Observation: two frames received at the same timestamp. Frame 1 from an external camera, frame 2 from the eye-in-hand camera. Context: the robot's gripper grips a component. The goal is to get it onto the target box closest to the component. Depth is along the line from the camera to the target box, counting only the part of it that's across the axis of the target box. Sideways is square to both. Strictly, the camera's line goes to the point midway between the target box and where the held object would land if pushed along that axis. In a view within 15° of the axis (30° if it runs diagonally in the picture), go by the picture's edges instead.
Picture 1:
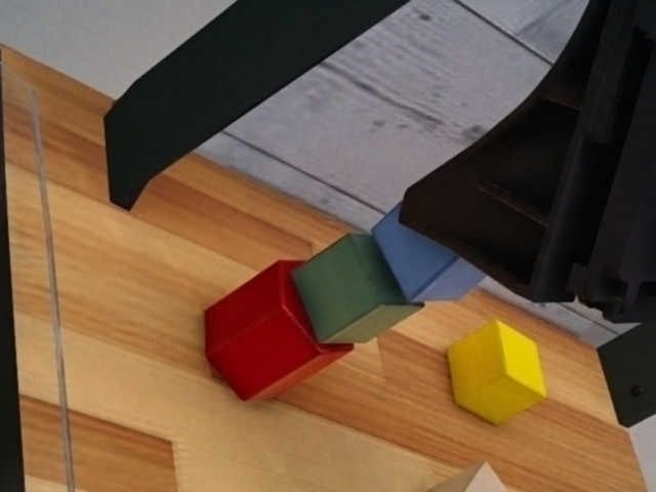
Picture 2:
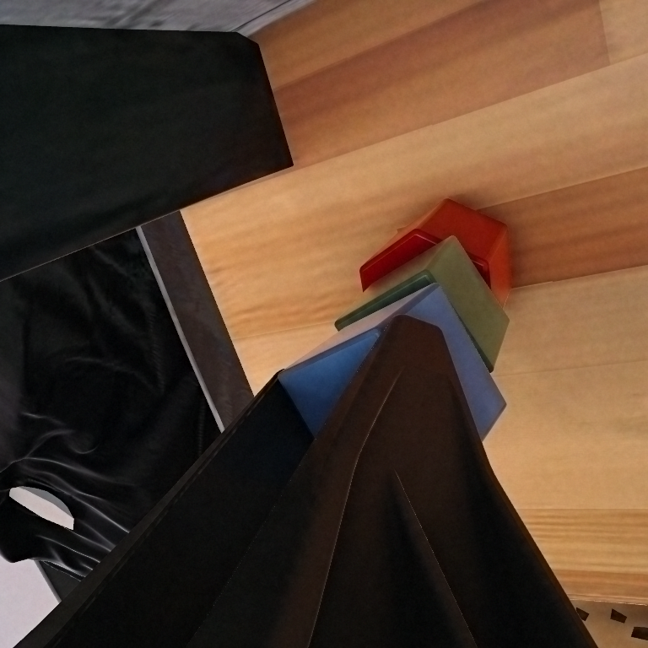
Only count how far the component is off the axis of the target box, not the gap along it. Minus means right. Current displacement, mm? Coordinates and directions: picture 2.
-4 mm
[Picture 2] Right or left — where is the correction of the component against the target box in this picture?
Left
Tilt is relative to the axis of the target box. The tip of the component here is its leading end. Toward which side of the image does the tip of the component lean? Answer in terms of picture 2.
Right
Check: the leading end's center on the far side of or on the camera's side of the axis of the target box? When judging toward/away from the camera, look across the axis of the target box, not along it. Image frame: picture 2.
Camera's side
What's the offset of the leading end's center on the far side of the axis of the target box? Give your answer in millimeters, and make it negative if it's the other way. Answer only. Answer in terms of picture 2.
-2
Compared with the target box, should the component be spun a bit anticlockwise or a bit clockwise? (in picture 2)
anticlockwise
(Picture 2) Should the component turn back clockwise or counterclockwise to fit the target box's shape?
counterclockwise
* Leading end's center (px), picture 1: (414, 265)
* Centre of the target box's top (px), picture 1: (389, 269)
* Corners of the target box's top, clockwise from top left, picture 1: (349, 230), (396, 235), (427, 306), (380, 305)
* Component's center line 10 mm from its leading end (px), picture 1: (432, 249)
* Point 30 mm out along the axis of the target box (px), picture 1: (454, 227)
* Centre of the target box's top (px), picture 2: (409, 347)
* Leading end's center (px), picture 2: (421, 363)
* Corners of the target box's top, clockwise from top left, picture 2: (330, 324), (426, 268), (495, 373), (394, 416)
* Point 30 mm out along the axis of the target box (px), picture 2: (367, 413)
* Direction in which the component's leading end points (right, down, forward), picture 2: [0.54, -0.35, 0.76]
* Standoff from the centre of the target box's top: 7 mm
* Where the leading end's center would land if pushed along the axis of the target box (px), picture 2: (429, 349)
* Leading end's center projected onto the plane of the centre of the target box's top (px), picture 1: (398, 276)
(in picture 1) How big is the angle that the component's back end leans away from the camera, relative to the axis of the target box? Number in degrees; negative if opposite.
-4
